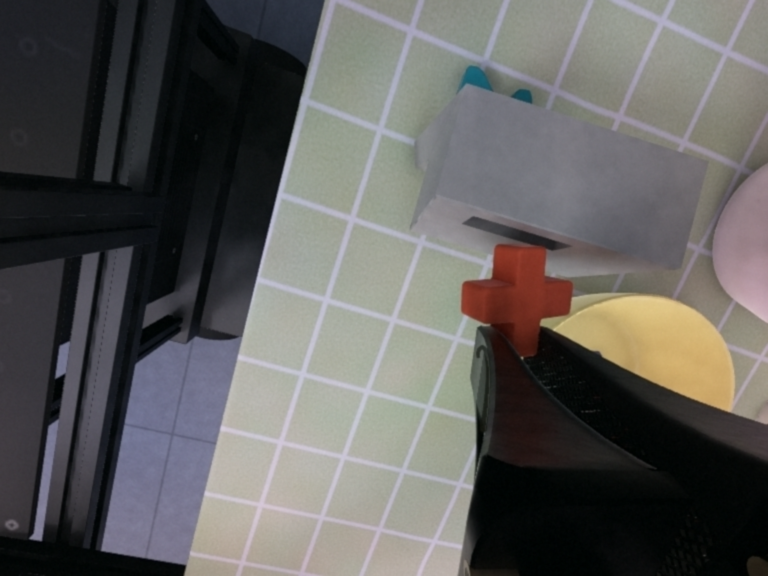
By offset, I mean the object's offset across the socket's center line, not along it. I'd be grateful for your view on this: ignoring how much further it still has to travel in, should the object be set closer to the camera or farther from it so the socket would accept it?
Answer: farther
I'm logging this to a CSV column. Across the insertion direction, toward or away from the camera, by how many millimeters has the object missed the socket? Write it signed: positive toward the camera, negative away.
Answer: 5
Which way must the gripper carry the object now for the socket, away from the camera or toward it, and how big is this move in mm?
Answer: Away from the camera, 5 mm.
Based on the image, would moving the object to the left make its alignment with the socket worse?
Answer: No
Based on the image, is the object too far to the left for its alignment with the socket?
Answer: No
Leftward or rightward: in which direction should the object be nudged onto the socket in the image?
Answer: Leftward
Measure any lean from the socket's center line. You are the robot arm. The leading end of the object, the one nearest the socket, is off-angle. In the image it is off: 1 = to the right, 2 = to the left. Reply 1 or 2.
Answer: 2
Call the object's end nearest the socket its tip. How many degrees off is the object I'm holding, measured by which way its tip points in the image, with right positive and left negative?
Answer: -10.9°
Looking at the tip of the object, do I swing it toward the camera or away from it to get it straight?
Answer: Away
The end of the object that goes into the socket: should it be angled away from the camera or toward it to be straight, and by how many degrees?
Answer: Away from the camera, 18.1°
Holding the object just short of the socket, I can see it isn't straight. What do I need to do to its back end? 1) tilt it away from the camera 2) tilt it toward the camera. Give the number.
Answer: 2
